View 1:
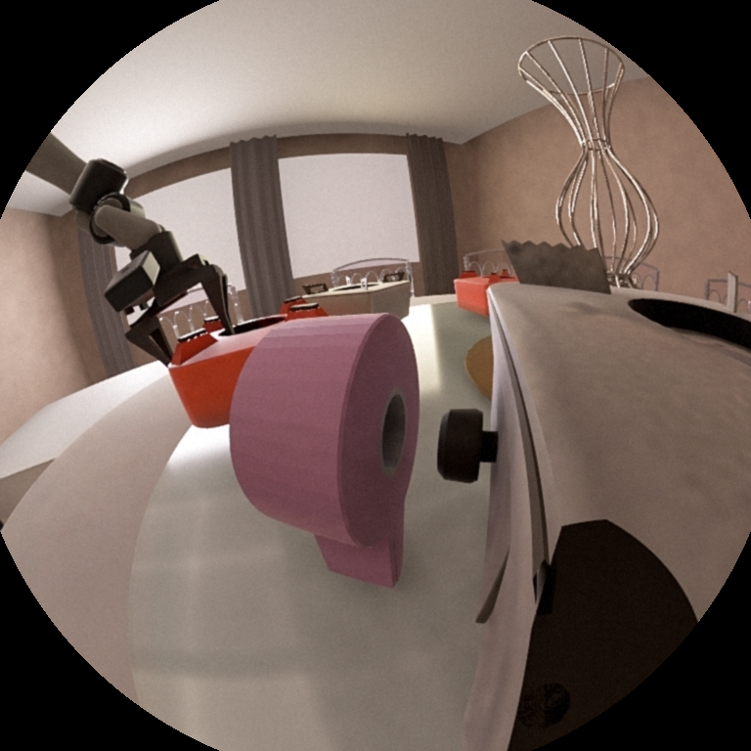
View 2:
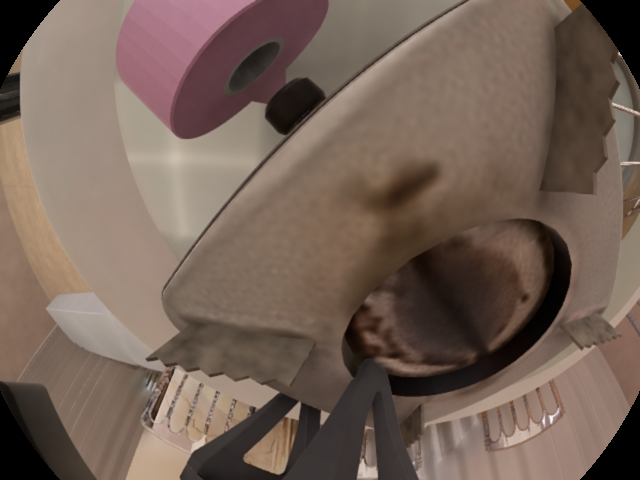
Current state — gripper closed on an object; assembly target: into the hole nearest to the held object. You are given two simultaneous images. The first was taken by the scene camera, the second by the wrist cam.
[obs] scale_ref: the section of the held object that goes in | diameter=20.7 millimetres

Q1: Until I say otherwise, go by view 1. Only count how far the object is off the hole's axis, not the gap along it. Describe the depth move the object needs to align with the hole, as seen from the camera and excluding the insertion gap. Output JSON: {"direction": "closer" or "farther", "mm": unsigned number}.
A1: {"direction": "closer", "mm": 0.6}
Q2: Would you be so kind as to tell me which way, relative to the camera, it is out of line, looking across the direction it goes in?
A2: Away from the camera
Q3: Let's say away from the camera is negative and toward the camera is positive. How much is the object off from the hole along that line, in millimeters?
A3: -0.6 mm
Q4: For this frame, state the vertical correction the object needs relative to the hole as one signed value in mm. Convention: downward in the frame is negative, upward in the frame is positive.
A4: +2.0 mm
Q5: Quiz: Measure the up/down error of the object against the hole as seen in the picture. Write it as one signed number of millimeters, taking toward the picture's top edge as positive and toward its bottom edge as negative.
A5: -2.0 mm
